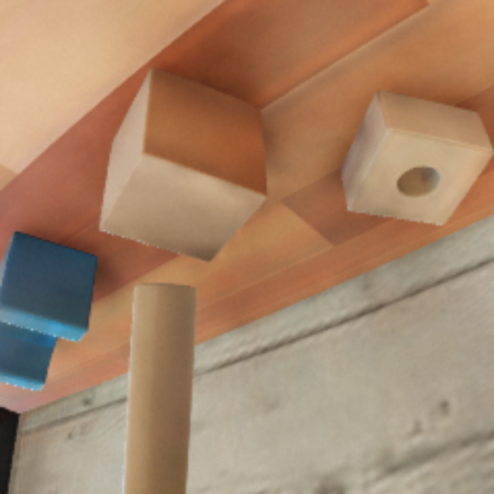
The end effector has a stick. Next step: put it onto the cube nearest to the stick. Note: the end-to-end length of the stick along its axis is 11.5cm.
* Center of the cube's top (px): (180, 214)
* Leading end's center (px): (166, 287)
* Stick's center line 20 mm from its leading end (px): (162, 370)
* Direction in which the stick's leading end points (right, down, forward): [0.05, -0.99, 0.13]
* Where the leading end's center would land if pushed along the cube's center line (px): (167, 264)
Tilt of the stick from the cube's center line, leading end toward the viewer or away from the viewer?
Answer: Toward
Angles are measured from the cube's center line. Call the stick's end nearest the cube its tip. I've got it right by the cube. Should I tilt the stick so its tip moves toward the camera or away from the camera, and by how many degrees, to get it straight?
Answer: Tip away from the camera, 24.5°
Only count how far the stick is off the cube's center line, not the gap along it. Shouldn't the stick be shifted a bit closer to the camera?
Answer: Yes
